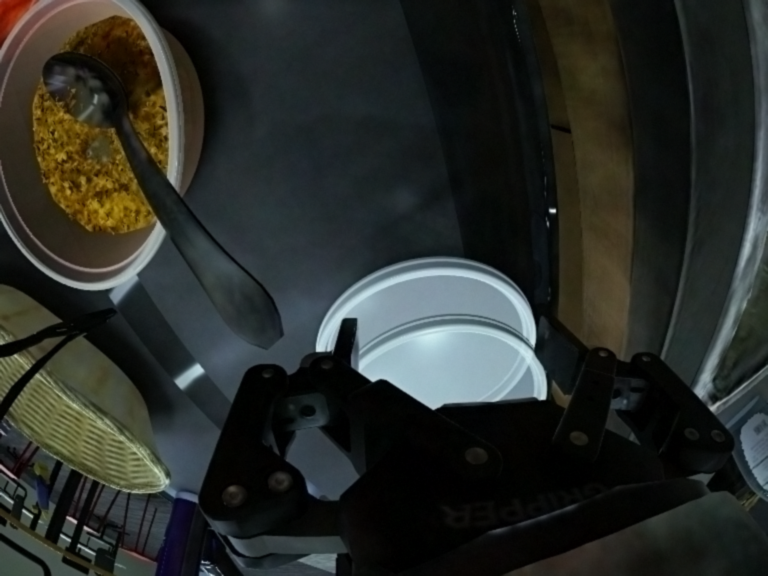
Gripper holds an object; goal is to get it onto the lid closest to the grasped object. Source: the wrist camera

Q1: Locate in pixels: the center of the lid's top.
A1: (430, 366)
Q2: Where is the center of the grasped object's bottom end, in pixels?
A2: (441, 409)
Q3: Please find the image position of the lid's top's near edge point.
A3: (409, 271)
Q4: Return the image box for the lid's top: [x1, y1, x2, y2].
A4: [316, 268, 537, 428]
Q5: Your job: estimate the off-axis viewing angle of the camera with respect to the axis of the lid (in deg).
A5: 47°
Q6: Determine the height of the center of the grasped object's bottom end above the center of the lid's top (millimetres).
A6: 11.4 mm
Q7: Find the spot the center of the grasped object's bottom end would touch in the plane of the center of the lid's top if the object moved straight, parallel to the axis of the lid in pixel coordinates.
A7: (438, 394)
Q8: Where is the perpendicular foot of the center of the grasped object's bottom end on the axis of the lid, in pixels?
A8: (434, 382)
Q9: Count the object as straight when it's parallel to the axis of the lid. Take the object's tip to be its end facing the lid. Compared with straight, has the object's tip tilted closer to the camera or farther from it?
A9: Farther from the camera.
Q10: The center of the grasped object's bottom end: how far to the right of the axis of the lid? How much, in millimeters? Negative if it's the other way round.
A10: 0.9
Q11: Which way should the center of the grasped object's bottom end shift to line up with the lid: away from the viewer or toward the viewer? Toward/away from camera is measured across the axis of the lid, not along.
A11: Toward
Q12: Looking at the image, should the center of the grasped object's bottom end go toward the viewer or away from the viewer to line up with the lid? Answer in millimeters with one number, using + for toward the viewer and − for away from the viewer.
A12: 24.5
